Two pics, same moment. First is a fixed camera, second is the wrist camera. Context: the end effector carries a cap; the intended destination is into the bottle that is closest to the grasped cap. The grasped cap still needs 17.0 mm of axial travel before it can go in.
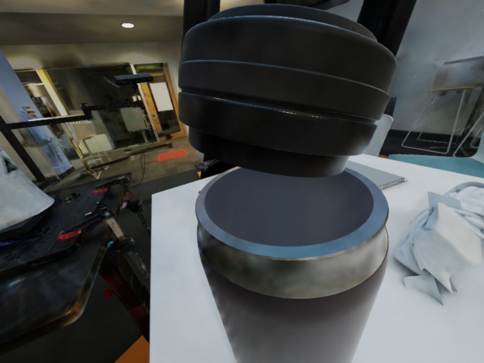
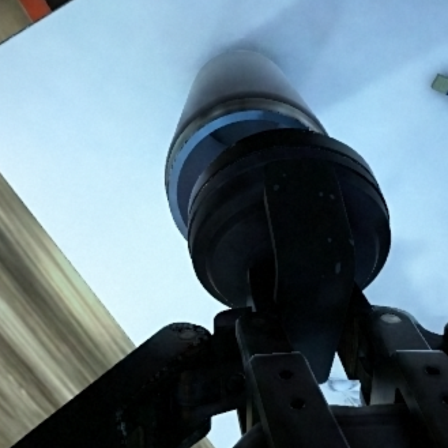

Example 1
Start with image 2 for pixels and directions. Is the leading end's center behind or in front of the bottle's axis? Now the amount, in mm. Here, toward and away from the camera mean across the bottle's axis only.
in front, 2 mm
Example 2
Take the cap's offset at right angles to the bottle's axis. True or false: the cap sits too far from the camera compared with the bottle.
False
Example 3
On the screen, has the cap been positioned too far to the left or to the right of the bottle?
It has been positioned too far to the right.
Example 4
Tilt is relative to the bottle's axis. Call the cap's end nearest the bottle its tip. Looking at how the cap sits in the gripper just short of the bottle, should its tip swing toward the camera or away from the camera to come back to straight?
Its tip should swing 15.9° away from the camera.
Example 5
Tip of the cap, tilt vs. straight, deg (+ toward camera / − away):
15.9°
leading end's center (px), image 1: [264, 146]
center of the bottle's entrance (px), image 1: [279, 186]
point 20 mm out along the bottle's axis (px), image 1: [277, 144]
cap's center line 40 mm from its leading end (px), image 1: [286, 41]
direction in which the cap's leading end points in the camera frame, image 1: [-0.15, 0.89, 0.43]
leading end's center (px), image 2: [281, 200]
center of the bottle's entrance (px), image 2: [253, 195]
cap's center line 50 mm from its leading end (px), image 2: [297, 292]
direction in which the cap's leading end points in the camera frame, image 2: [-0.05, -0.65, 0.76]
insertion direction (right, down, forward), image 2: [-0.03, -0.42, 0.91]
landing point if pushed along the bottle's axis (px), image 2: [277, 185]
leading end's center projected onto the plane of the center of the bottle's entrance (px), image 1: [266, 178]
